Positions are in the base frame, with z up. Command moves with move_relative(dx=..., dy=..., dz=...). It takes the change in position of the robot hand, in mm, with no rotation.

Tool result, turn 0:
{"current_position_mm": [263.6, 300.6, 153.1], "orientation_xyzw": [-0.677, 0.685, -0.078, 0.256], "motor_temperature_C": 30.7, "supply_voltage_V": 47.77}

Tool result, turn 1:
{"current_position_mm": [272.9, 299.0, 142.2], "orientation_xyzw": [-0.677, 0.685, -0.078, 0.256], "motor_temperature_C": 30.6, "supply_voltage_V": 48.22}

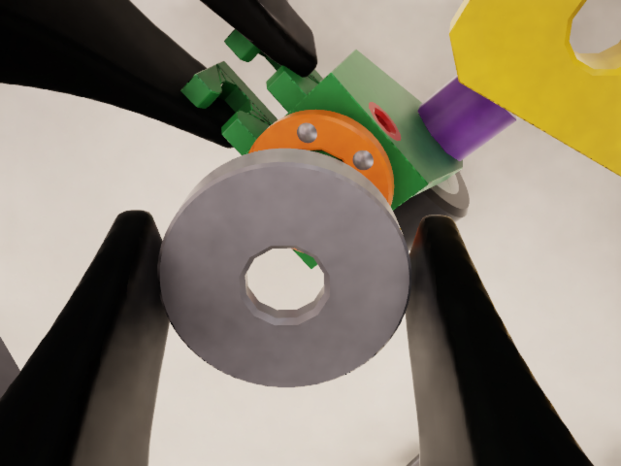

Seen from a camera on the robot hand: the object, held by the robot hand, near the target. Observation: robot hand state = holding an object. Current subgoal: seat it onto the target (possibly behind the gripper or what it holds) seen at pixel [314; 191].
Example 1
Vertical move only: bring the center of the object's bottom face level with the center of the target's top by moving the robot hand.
move_relative(dx=0.0, dy=0.0, dz=-35.6)

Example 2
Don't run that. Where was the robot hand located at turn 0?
[263.6, 300.6, 153.1]
